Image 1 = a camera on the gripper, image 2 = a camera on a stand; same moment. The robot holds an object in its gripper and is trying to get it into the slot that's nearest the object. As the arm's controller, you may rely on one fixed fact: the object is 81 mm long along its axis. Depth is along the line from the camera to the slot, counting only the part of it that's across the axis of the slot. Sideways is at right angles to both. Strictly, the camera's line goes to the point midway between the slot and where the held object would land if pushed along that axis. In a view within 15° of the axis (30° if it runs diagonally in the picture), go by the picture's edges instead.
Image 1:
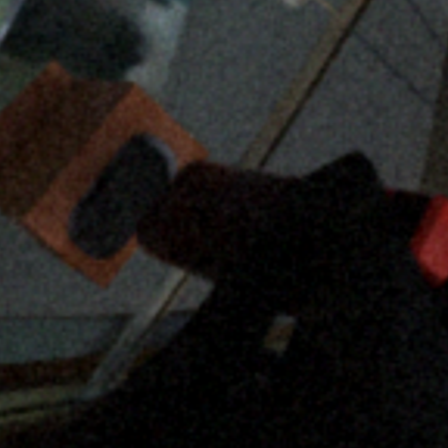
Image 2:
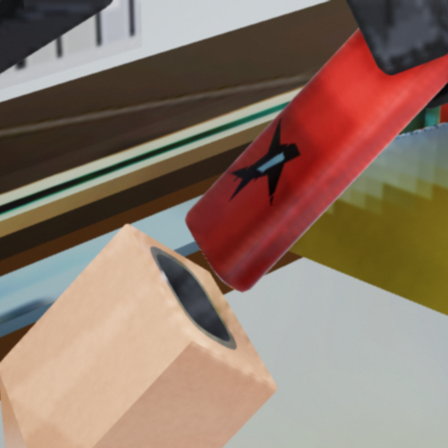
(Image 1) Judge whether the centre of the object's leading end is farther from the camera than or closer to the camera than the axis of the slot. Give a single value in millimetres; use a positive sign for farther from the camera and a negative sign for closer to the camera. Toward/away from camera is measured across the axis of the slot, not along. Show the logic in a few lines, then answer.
Image 1: leading end at (174, 207), slot at (123, 196)
Image 2: leading end at (212, 256), slot at (192, 296)
Let g be the gap along the axis, d the offset away from image 1's camera, and s the offset downward in image 1
s ≈ -1.3 mm
In image 1 it looks 10.9 mm out along the axis: 0.39 g + 0.92 d + 0.01 s = 10.9
In image 2 it looks 8.2 mm out along the axis: 0.96 g - 0.24 d + 0.13 s = 8.2
Solving: g = 10.6 mm, d = 7.4 mm
Answer: +7.4
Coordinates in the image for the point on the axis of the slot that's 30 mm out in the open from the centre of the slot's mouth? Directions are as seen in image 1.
(182, 216)
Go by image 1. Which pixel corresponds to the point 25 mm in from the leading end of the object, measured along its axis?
(230, 224)
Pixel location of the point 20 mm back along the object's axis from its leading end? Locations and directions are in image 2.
(281, 183)
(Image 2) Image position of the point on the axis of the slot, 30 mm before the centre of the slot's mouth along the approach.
(293, 188)
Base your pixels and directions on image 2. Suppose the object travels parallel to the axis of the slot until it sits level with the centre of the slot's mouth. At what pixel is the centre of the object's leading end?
(176, 295)
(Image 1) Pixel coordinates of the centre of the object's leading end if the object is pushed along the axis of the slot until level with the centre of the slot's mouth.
(154, 200)
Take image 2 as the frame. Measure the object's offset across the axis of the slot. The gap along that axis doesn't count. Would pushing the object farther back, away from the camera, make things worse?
No
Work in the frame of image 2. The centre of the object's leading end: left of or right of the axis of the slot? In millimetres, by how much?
2.5 mm left
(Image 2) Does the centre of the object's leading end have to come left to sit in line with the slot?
no
